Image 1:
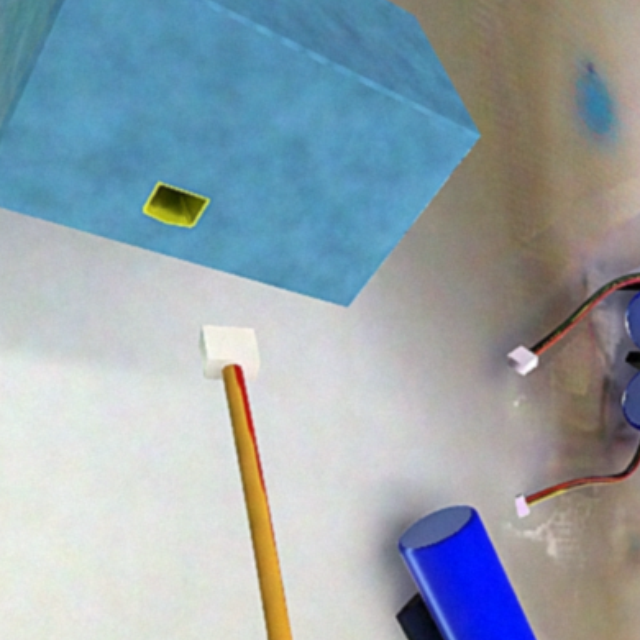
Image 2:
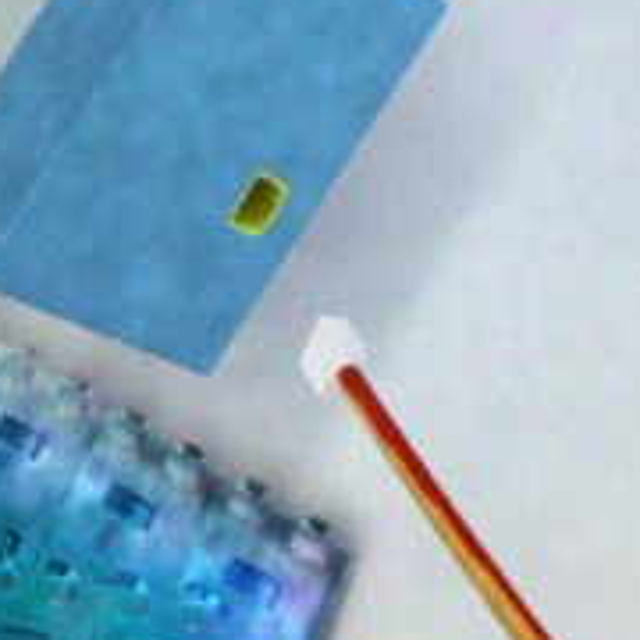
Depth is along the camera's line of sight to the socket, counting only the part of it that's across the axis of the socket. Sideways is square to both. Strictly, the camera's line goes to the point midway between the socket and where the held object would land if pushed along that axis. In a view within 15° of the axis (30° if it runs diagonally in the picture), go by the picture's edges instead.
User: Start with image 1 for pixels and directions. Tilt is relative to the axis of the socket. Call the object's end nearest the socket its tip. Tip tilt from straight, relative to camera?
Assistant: 8° away from the camera.

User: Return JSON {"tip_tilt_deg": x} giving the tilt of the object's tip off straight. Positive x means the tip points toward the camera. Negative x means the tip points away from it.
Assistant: {"tip_tilt_deg": -8}

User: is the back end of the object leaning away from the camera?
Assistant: no

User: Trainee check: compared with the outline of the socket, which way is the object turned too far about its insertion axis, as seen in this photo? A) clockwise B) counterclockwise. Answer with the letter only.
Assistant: B

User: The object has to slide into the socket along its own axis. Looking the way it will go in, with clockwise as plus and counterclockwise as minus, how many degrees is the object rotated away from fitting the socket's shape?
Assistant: -20°

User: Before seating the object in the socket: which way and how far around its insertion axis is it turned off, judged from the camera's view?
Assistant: counterclockwise 20°

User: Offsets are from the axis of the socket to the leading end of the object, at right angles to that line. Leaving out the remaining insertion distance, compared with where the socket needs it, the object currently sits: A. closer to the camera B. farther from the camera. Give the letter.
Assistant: A

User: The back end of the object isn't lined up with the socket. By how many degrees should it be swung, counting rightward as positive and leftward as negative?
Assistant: +5°
